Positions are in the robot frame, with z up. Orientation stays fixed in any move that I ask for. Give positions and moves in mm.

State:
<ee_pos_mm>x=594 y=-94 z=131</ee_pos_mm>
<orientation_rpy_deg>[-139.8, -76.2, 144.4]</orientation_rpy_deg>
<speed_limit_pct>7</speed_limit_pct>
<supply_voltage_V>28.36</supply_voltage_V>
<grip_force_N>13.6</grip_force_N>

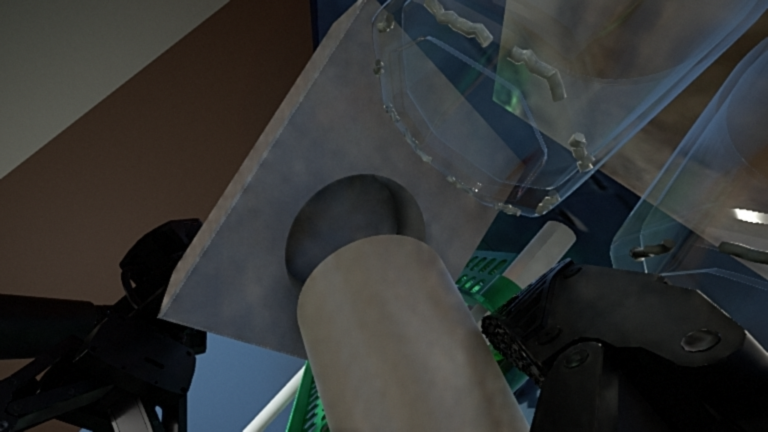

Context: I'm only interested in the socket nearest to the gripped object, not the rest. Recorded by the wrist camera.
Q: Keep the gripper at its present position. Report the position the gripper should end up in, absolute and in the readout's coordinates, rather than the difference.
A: x=594 y=-94 z=131
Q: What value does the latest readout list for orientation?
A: [-139.8, -76.2, 144.4]
